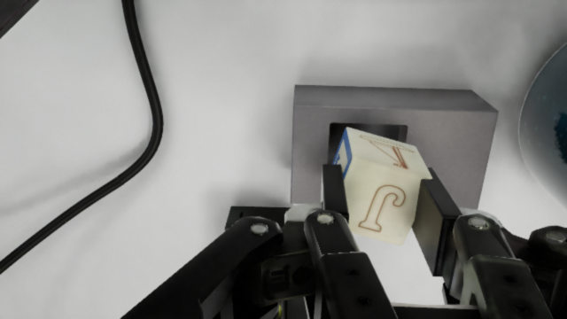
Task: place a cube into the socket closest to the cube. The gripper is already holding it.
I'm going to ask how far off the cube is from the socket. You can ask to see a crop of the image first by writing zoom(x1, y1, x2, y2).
zoom(280, 80, 450, 250)
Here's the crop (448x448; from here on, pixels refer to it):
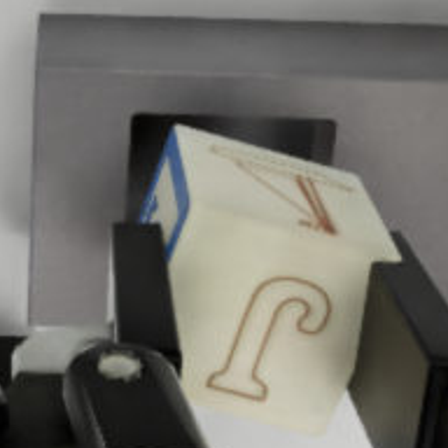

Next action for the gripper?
Turn the cube 14.6° anticlockwise, as seen from its back end. Then push it straight in.

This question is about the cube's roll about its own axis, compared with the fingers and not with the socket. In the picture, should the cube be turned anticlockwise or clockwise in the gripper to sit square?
anticlockwise

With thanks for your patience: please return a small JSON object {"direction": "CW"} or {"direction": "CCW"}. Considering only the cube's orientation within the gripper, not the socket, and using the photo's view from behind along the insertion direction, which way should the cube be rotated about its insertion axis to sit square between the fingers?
{"direction": "CCW"}

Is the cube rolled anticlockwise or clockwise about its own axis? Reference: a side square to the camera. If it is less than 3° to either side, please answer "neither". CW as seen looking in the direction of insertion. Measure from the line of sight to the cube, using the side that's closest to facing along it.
Clockwise
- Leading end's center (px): [233, 231]
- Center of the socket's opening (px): [225, 208]
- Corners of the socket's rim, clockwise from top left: [131, 112], [338, 119], [313, 299], [120, 292]
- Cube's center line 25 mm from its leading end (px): [254, 310]
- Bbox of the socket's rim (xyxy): [120, 112, 338, 299]
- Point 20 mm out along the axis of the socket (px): [241, 263]
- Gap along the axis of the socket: 8.2 mm
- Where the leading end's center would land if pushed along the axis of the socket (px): [226, 210]
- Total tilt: 1.0°
